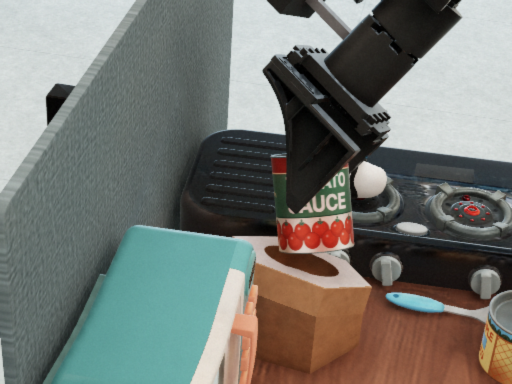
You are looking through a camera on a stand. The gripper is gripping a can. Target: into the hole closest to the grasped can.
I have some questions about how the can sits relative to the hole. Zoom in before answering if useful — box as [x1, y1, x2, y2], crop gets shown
[250, 170, 410, 330]
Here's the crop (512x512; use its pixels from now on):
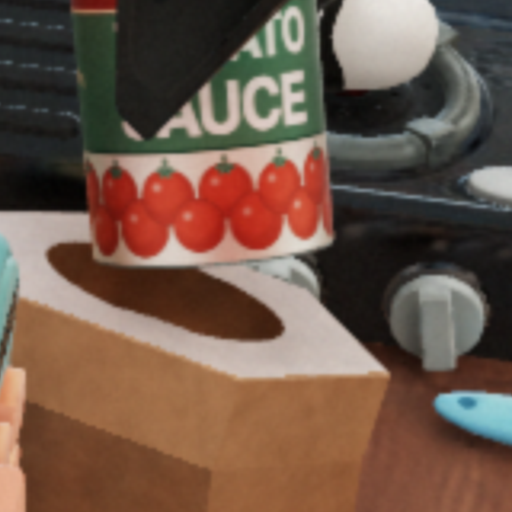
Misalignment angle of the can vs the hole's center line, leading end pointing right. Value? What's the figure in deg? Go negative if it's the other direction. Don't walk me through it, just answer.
23
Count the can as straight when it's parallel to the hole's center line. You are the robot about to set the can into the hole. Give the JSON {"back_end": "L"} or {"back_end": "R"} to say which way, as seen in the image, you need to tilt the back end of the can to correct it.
{"back_end": "R"}
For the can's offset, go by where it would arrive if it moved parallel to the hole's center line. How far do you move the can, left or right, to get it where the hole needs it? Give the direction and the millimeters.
9 mm left
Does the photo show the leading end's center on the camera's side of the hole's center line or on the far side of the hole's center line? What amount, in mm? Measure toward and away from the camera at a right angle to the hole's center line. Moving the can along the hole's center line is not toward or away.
Hard to tell from this view: somewhere between 15 mm to the camera's side and 0 mm. I'd look again from closer, or from another side.
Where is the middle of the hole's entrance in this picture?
[165, 290]
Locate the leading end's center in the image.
[213, 250]
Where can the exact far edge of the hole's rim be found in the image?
[175, 261]
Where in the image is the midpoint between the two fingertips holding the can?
[164, 108]
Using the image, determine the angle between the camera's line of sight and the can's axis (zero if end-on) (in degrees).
83
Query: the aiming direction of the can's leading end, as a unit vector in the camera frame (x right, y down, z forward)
[0.08, 0.99, 0.08]
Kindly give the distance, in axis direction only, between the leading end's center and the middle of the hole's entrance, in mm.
15
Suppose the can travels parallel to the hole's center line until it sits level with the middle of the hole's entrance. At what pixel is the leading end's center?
[195, 303]
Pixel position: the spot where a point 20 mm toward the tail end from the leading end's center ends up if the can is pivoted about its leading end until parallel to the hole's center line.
[236, 181]
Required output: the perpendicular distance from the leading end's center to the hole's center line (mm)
9
